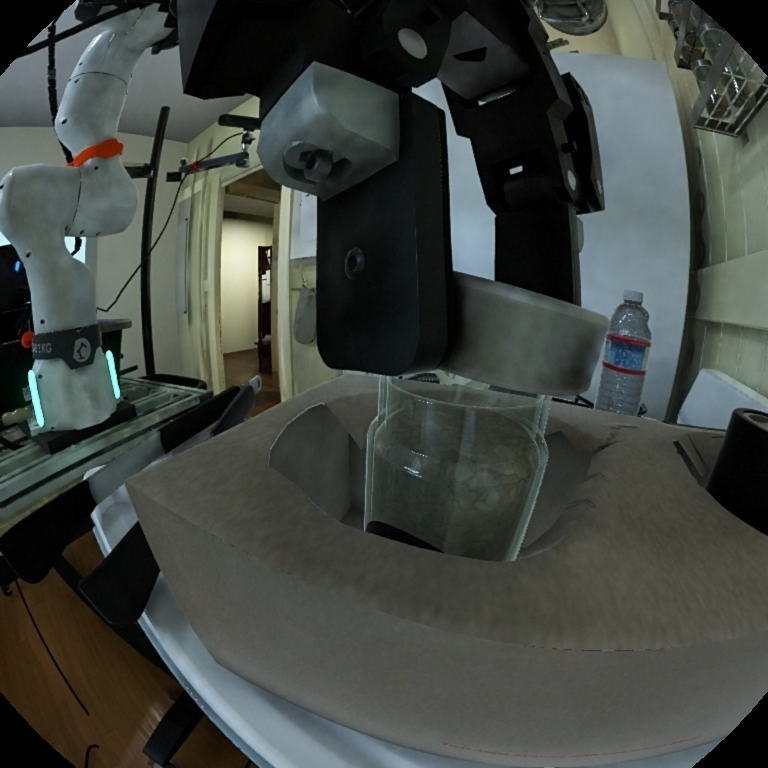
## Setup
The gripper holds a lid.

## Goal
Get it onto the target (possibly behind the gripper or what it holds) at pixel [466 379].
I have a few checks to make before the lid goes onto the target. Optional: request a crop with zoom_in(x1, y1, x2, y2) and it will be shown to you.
zoom_in(340, 160, 710, 530)
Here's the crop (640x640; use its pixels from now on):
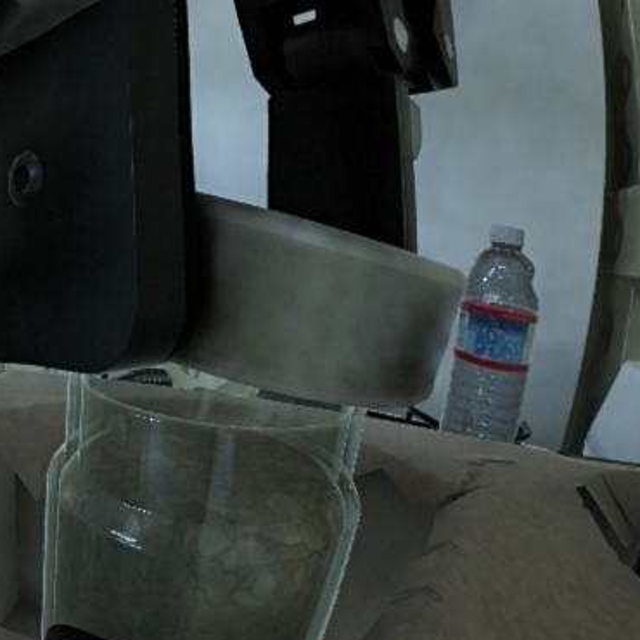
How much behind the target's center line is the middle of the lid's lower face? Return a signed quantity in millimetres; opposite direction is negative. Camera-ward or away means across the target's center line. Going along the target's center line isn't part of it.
-9.4
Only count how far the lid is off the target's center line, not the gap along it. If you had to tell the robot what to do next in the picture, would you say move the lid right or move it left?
I'd say move it left.
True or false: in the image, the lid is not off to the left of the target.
True
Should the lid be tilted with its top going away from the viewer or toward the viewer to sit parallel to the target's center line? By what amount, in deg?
3° away
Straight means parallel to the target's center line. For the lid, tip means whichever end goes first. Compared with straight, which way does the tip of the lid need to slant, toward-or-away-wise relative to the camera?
Toward the camera
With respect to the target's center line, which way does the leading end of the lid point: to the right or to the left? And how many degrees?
9° left
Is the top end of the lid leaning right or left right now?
Right
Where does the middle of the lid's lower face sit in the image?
(237, 323)
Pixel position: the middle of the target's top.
(218, 380)
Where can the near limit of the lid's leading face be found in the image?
(231, 383)
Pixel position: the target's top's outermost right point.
(364, 399)
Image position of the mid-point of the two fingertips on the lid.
(246, 361)
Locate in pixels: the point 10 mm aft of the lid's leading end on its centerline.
(260, 235)
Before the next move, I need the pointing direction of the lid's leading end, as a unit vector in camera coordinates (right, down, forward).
[-0.18, 0.91, 0.36]
